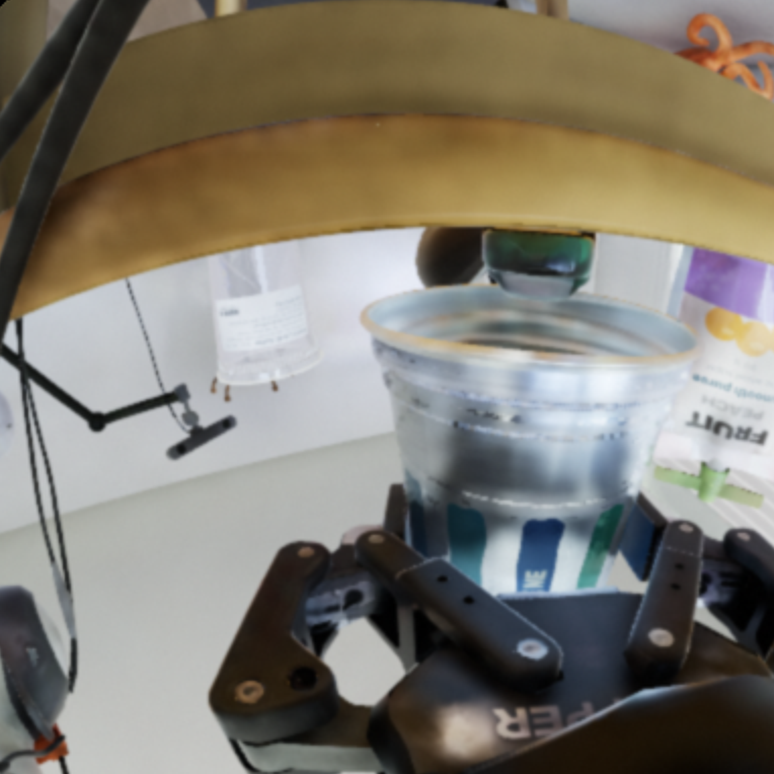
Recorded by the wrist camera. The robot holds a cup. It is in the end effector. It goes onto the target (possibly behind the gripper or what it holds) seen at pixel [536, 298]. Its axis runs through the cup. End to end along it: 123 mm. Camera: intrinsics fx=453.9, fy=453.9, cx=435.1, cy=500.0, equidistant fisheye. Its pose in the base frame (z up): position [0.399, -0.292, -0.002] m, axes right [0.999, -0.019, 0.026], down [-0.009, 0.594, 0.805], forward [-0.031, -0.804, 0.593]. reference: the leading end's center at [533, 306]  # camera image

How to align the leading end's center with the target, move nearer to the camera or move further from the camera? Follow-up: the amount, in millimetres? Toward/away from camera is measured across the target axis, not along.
Hard to tell from this view: somewhere between 6.0 mm nearer and 8.0 mm further. I'd look again from closer, or from another side.
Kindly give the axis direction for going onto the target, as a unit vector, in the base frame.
[0.00, 0.00, -1.00]
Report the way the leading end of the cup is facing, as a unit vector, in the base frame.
[0.01, -0.02, -1.00]
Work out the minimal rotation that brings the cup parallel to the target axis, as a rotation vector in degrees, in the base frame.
[1, 1, 0]
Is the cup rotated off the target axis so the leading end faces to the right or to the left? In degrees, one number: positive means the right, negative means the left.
+0.5
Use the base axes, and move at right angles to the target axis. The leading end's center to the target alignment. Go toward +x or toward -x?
+x
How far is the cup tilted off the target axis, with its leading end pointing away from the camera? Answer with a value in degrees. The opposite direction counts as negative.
+1.4
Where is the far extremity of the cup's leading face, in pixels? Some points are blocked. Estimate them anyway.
[535, 285]
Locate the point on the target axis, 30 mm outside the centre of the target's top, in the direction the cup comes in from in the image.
[530, 394]
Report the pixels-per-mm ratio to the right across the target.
3.5
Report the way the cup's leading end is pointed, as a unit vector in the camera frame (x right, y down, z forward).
[-0.01, -0.82, -0.58]
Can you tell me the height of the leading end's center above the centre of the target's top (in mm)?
2.1
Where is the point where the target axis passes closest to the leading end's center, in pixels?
[536, 305]
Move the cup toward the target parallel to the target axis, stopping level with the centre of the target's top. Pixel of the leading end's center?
[534, 299]
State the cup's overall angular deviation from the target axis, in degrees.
1.5
